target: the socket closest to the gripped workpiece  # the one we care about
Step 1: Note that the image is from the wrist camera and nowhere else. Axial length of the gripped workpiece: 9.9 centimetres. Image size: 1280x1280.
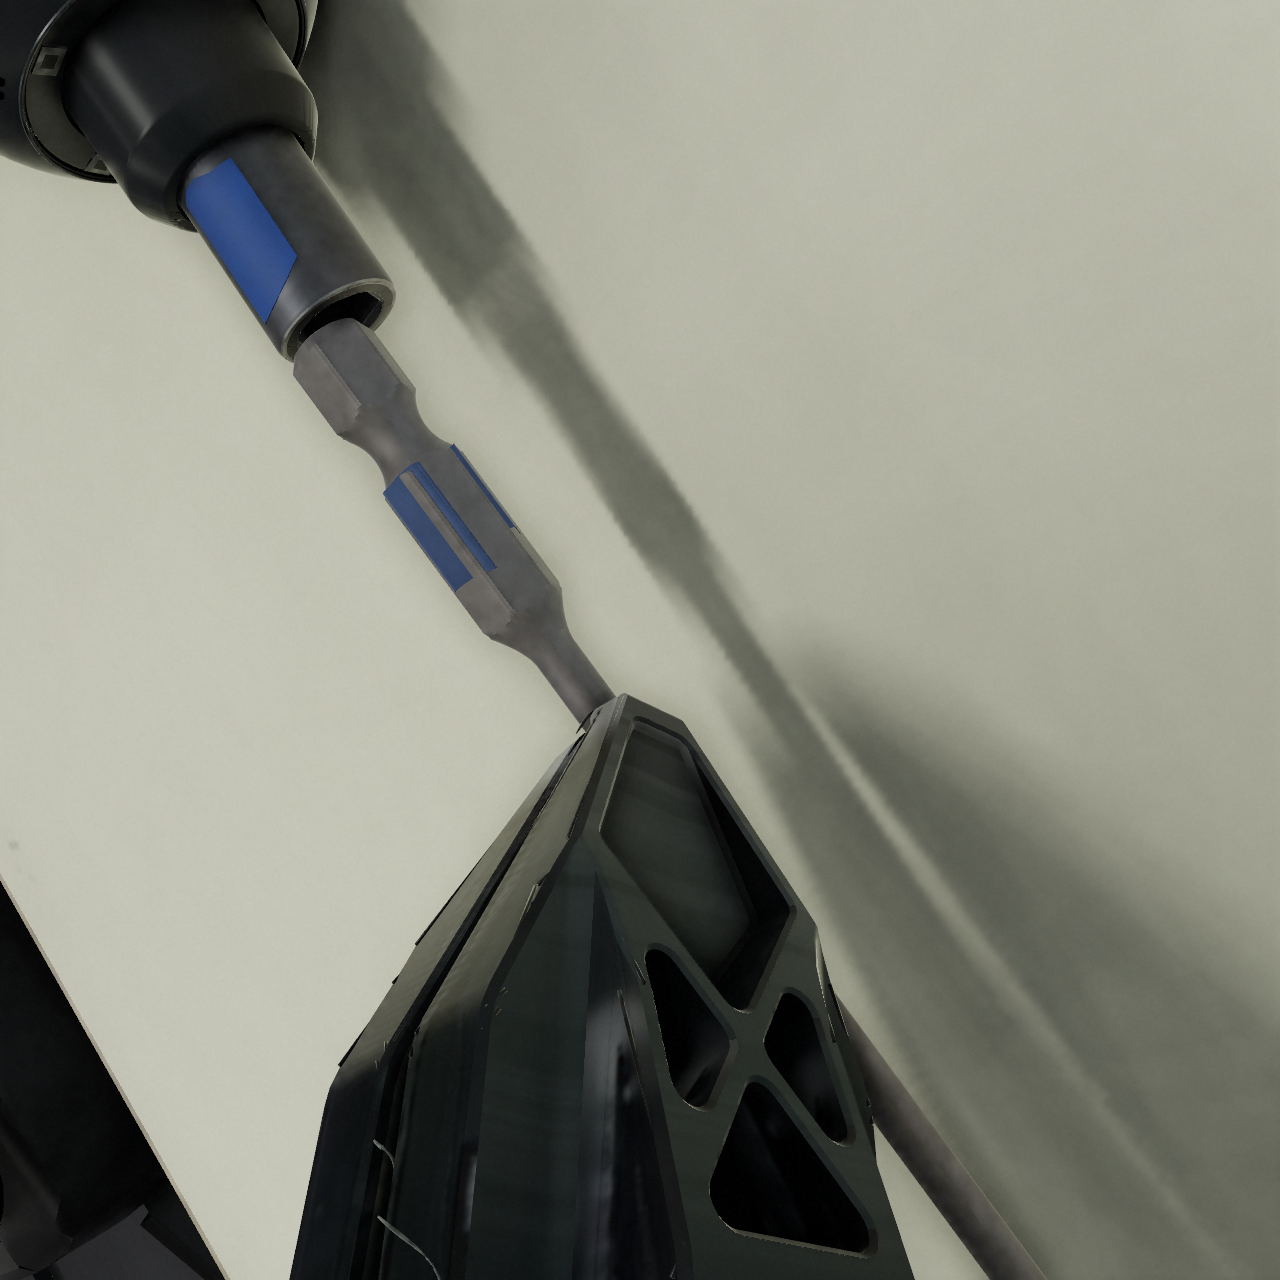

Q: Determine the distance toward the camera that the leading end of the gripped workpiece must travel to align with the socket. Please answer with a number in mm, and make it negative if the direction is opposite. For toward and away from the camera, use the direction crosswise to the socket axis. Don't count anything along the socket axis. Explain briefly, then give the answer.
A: Leading end at [324, 340], socket at [341, 323]
Gap along the axis ≈ 1.1 mm
Pushed straight in, it lands at [316, 328]
Its miss has a component of 8.9 px toward the camera
Scale that way ≈ 5.76 px/mm
Offset = 8.9 / 5.76 = 1.5 mm
Final answer: -1.5
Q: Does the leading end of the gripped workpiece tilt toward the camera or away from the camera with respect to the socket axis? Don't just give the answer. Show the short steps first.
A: If it were straight, the gripped workpiece would be seen about 66° from end-on
It's seen about 69° from end-on
Its back end leans 69 - 66 = 3° away from the camera, so its leading end points toward the camera
Final answer: toward
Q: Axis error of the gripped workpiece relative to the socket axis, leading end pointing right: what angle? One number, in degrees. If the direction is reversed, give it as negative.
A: -2
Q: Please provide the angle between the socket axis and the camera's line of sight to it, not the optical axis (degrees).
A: 66°
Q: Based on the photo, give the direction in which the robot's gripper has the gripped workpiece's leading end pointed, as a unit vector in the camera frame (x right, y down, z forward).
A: [-0.60, -0.80, 0.02]
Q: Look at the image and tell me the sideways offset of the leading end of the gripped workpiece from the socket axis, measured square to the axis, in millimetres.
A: 2.3 mm
